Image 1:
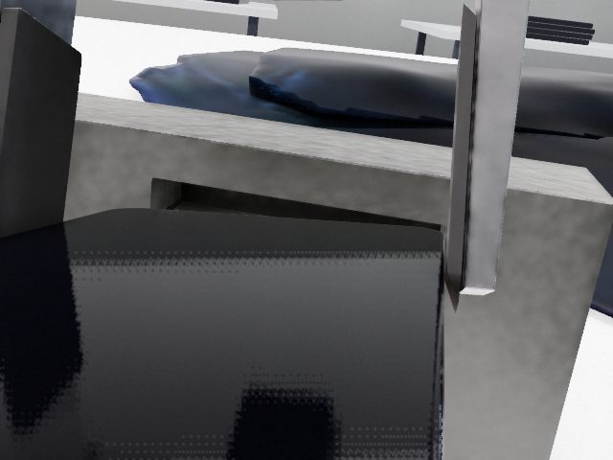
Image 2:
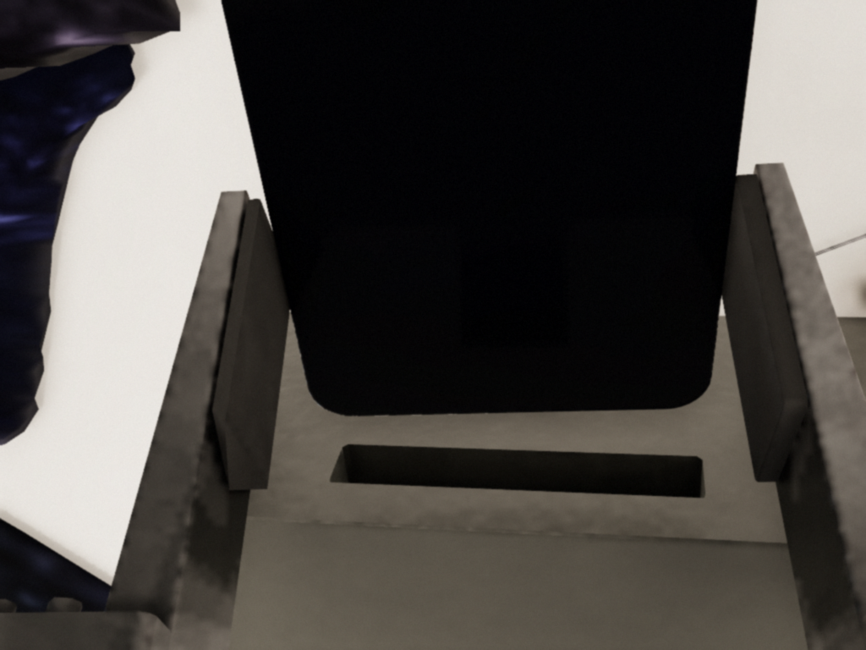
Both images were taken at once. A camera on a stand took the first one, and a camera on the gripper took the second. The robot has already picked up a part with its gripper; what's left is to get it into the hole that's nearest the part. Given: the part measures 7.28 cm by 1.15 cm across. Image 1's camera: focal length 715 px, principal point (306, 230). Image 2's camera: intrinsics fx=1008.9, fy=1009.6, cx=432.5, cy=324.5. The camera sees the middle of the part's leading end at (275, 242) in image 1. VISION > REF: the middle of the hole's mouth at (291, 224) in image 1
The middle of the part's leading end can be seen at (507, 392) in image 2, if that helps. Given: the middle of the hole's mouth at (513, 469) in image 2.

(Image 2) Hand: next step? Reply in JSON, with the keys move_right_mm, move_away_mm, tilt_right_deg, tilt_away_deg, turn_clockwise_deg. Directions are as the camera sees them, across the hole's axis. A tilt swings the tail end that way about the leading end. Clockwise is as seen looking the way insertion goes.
{"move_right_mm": 0.3, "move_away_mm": 2.0, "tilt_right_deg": 0, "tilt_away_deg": 9, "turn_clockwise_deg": 6}
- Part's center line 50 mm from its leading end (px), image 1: (199, 295)
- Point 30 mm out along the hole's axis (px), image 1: (263, 266)
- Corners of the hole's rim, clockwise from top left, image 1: (151, 177), (446, 225), (437, 274), (149, 224)
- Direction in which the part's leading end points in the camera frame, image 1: [0.19, -0.15, 0.97]
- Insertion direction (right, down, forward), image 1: [0.18, -0.29, 0.94]
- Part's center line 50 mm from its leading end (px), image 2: (495, 161)
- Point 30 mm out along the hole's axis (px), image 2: (505, 342)
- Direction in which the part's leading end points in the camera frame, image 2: [0.08, 0.77, 0.63]
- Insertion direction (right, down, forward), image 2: [0.09, 0.86, 0.51]
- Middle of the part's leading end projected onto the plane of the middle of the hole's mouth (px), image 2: (512, 475)
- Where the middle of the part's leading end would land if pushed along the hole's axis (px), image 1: (292, 217)
